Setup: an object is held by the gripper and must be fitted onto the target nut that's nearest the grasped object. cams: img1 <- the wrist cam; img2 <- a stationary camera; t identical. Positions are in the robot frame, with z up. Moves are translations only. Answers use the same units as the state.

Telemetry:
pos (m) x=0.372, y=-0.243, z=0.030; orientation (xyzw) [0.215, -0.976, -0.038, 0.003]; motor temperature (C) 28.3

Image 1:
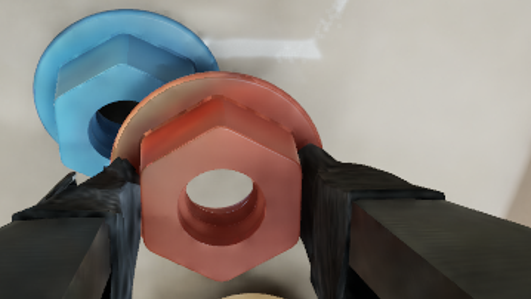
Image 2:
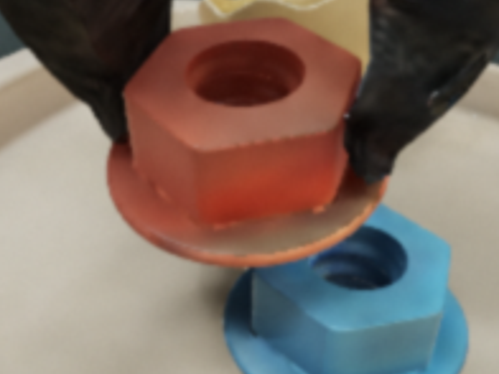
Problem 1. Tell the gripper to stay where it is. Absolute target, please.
x=0.372, y=-0.243, z=0.030
